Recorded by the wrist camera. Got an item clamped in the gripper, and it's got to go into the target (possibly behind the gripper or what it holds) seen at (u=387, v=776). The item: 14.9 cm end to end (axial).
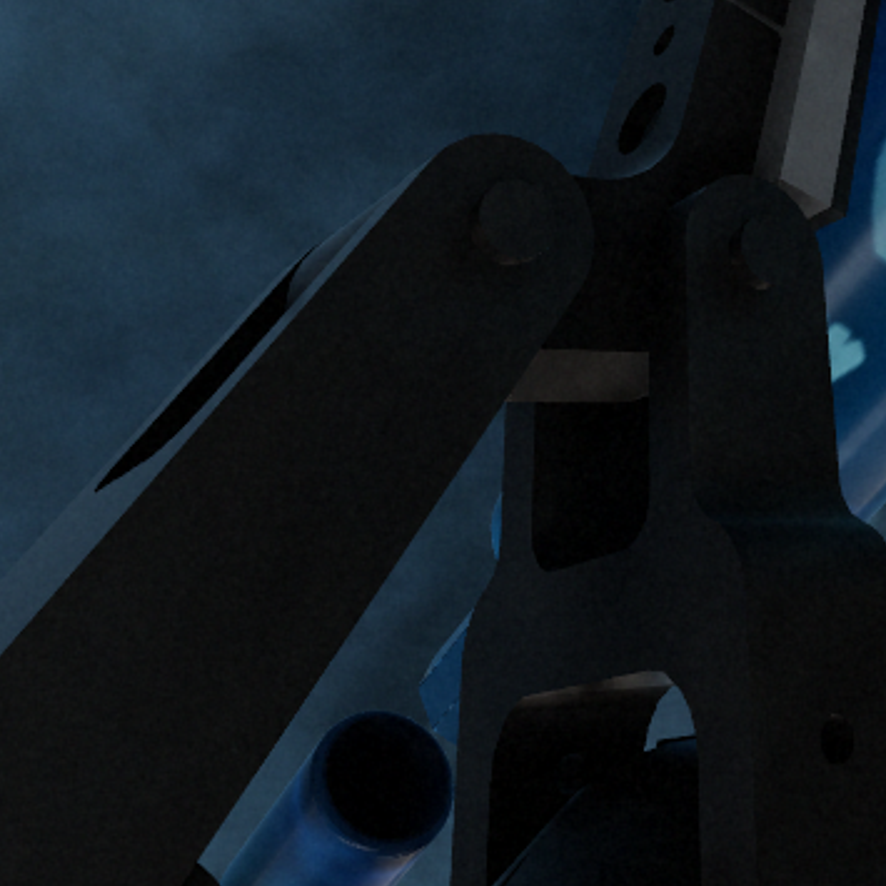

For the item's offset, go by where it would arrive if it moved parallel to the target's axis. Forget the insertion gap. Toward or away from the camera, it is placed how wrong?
Too far away from the camera
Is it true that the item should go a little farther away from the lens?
No
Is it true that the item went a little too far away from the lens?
Yes
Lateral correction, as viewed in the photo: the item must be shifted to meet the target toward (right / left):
Left
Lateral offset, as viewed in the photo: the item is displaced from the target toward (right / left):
Right
